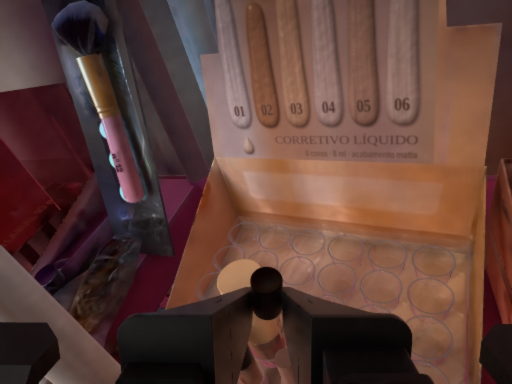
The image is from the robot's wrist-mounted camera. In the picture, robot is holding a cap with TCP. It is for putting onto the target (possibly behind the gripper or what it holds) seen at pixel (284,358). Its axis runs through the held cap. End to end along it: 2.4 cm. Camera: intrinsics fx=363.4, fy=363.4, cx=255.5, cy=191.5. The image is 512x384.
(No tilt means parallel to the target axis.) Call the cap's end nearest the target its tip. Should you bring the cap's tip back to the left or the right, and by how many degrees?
The right, 10°
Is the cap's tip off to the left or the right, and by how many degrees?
The left, 10°
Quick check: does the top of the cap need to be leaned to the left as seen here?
Yes.
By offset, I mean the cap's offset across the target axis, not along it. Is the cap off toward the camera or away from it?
away
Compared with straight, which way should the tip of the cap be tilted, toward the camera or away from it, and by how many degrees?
Toward the camera, 7°
